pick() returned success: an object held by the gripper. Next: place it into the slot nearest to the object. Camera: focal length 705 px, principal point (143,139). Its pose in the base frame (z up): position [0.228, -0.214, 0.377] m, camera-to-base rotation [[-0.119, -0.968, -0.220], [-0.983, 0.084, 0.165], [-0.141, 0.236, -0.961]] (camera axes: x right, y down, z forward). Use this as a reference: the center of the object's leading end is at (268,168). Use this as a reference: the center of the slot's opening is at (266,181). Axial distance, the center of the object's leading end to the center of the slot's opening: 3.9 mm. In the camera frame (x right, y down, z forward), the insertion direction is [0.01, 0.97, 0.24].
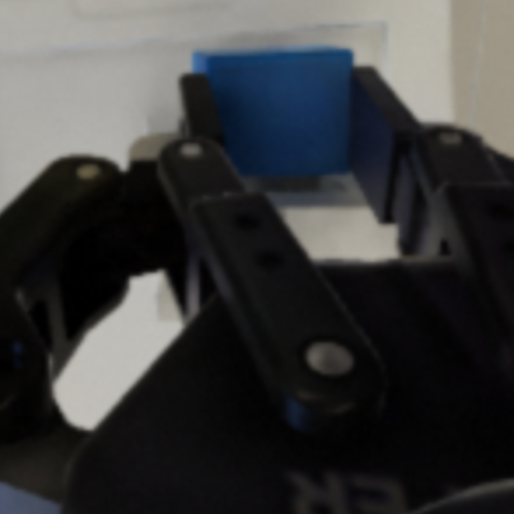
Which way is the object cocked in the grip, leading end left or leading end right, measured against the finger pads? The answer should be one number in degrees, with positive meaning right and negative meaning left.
0
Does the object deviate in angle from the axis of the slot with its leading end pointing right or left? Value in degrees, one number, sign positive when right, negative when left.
1
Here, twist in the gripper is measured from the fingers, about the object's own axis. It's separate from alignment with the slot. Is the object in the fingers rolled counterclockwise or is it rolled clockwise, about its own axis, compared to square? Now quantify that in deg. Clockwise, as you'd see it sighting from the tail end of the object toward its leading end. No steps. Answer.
1° counterclockwise
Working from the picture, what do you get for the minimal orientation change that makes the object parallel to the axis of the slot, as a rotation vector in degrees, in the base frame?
[0, -1, -1]
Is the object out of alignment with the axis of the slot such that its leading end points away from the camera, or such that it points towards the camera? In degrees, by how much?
1° towards
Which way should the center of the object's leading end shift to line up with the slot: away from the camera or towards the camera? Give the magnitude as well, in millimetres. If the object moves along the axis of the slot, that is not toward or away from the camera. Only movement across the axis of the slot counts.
Hard to tell from this view: probably between 4.0 mm towards and 9.0 mm away. I'd look again from closer, or from another side.
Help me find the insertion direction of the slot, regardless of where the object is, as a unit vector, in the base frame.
[-0.99, 0.11, 0.00]
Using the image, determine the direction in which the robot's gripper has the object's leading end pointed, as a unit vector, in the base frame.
[-1.00, 0.09, 0.02]
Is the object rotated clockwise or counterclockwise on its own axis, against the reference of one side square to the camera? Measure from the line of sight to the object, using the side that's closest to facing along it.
counterclockwise
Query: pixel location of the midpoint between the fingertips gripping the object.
(272,102)
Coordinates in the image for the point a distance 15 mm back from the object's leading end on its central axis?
(269,109)
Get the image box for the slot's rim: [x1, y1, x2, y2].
[189, 170, 348, 193]
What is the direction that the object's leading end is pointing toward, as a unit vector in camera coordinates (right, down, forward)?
[0.03, 0.98, 0.21]
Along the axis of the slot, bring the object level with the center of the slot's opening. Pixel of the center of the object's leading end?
(268,183)
